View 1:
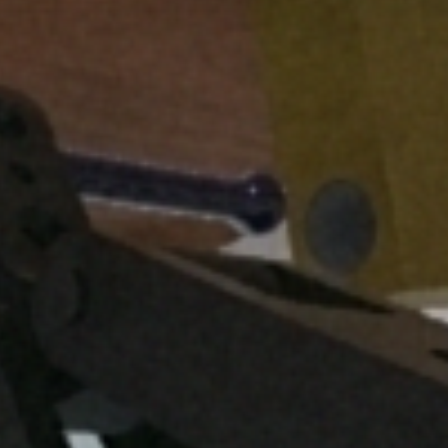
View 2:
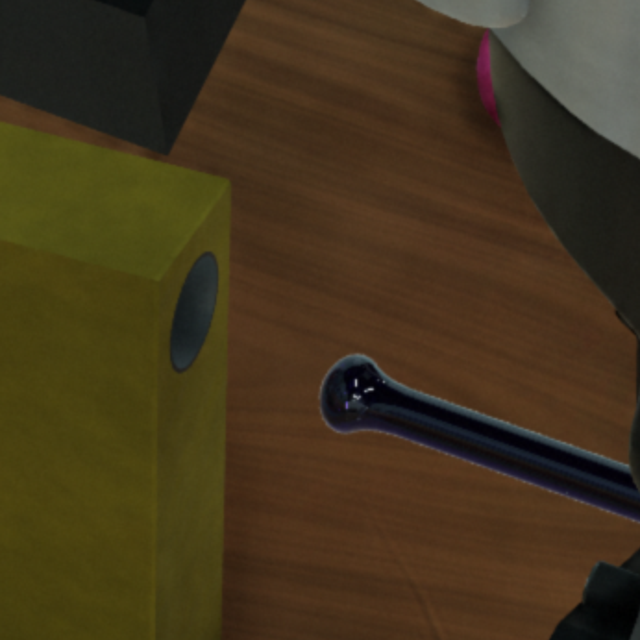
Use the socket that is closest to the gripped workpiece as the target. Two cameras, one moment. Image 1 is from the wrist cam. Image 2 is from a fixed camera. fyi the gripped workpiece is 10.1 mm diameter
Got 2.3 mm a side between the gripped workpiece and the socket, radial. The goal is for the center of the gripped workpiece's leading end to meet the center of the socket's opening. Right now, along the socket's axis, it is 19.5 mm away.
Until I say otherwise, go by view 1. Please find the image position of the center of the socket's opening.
[339, 227]

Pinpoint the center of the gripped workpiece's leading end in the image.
[275, 206]

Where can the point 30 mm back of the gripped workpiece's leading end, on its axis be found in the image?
[125, 182]

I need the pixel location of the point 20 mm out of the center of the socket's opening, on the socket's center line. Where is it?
[253, 226]

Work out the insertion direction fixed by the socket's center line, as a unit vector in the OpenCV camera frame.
[0.69, 0.14, 0.71]

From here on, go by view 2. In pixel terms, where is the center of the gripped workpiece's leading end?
[323, 384]

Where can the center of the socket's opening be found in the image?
[194, 312]

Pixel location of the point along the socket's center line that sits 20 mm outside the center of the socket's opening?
[341, 351]

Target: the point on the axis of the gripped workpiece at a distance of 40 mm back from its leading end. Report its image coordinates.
[623, 489]

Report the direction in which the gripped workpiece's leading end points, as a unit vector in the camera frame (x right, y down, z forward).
[-0.90, -0.32, 0.30]

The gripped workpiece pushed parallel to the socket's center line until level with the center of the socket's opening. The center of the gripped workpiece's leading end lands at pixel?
[179, 345]

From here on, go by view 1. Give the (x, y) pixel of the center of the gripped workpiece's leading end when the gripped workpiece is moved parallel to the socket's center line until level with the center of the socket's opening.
[358, 208]

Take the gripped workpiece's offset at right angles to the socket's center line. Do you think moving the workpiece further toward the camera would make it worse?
Yes

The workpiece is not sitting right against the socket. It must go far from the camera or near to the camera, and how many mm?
Far from the camera, by 4.0 mm.

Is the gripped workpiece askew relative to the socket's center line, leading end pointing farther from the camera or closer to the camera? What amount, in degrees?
farther, 1°

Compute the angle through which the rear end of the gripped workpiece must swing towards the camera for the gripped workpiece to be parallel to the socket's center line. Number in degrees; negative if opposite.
-1

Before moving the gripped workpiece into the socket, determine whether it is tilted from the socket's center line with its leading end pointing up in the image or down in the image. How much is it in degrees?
down, 5°

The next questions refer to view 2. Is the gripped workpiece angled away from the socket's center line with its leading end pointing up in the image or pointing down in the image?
up

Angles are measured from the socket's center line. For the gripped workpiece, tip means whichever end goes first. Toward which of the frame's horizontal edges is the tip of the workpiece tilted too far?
Toward the top edge
